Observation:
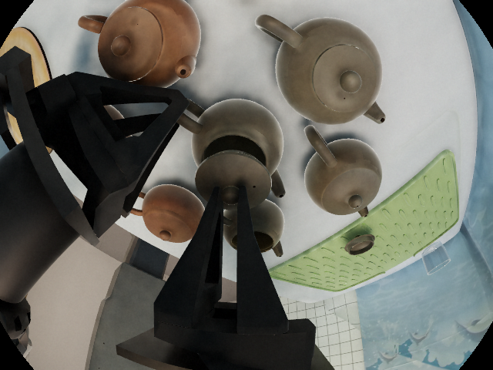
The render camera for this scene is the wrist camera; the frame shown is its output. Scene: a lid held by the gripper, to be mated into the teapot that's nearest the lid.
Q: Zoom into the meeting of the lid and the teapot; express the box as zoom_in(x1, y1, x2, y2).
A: zoom_in(180, 100, 280, 200)
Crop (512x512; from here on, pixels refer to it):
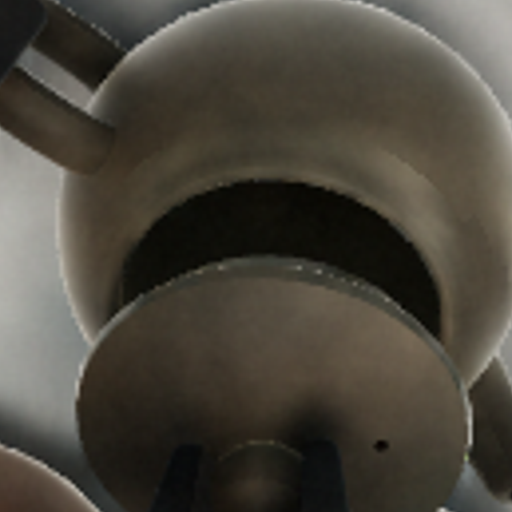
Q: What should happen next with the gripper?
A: Shift the lid 1 mm left and 4 mm to the near side. Then push it straight in.
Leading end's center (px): (277,388)
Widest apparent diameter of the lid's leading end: 319 px
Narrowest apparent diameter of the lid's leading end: 242 px
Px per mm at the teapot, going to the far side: 5.8
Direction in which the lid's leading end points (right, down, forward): [0.04, -0.68, 0.73]
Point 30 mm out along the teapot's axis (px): (256,473)
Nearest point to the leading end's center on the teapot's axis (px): (272,364)
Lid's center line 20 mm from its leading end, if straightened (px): (262,491)
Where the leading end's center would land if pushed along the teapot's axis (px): (282,348)
